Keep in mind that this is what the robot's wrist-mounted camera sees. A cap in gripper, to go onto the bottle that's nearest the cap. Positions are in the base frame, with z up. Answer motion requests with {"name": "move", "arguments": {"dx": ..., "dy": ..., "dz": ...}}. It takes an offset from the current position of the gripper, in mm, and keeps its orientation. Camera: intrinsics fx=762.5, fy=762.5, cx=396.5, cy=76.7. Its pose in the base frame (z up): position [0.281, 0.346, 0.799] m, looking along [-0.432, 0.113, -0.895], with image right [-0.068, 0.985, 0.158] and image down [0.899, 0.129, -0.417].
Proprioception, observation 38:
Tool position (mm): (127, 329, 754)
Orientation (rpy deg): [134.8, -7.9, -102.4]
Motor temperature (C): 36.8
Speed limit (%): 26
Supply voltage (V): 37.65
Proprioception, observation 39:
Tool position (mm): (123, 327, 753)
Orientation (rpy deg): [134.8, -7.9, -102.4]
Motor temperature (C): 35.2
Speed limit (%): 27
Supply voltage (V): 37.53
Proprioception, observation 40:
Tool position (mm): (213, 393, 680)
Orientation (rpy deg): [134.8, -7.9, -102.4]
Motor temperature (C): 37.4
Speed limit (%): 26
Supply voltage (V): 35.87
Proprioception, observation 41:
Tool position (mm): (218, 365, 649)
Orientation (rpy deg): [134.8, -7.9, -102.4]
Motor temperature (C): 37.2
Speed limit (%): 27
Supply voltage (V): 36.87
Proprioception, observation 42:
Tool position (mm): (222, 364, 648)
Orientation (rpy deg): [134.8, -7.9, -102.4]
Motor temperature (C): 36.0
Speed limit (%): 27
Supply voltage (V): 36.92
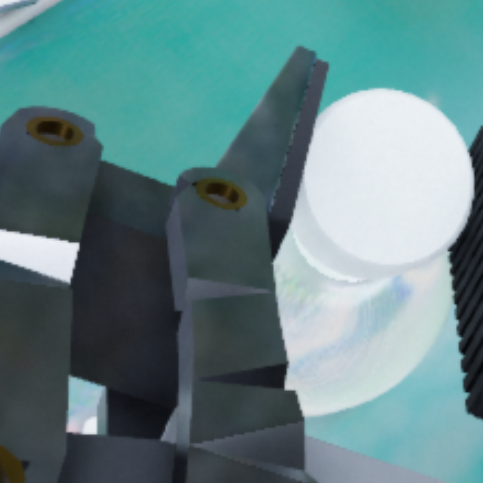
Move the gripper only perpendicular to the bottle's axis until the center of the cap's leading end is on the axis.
{"name": "move", "arguments": {"dx": -3, "dy": 0, "dz": 0}}
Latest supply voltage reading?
36.92 V
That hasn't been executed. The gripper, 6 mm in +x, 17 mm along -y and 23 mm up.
{"name": "move", "arguments": {"dx": 6, "dy": -17, "dz": 23}}
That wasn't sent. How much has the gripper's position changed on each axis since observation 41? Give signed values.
(4, -1, -1)
